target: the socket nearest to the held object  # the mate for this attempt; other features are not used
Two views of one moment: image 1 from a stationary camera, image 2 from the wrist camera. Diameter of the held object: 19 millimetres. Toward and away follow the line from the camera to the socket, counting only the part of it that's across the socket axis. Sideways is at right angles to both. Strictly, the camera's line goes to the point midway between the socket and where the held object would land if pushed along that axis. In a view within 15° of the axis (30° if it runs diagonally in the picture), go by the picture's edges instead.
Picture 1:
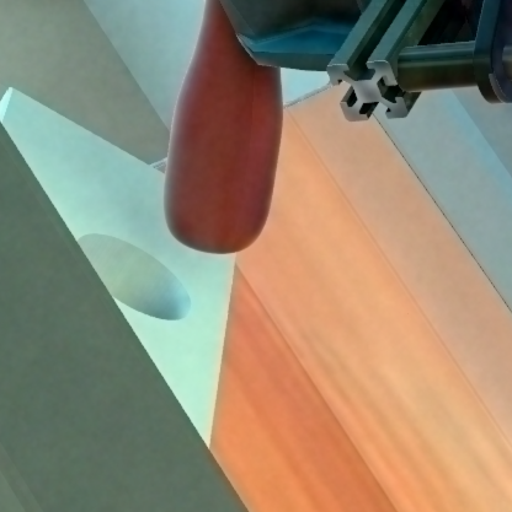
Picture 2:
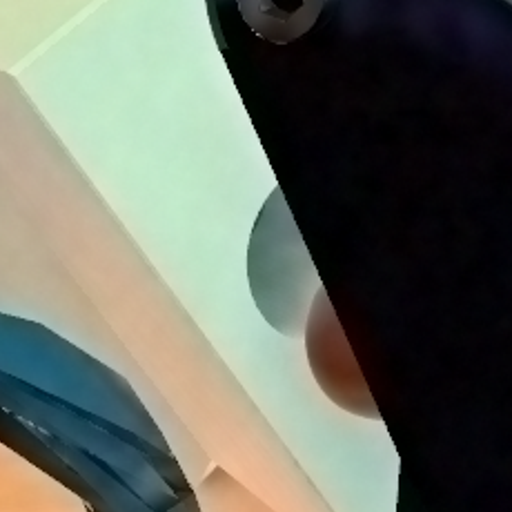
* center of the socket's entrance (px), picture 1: (133, 276)
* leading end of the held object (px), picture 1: (211, 234)
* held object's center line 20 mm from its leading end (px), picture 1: (226, 134)
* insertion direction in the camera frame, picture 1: [-0.52, 0.75, 0.42]
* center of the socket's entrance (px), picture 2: (326, 248)
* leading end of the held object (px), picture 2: (347, 339)
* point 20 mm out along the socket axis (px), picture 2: (409, 285)
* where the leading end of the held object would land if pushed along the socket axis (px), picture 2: (295, 311)
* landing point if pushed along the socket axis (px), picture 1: (174, 290)
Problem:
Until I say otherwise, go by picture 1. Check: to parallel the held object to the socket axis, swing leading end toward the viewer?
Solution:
yes
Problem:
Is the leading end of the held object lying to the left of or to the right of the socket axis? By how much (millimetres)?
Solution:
7.4 mm right
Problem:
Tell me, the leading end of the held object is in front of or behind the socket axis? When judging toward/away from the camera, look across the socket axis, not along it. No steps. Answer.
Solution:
behind
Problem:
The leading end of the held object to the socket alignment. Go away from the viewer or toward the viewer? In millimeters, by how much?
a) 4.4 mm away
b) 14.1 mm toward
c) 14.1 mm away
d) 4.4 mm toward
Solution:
d
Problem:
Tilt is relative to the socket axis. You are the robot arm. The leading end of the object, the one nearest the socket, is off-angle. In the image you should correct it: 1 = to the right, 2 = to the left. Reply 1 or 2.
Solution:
2
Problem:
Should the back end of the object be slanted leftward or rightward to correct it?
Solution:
It should be slanted rightward.
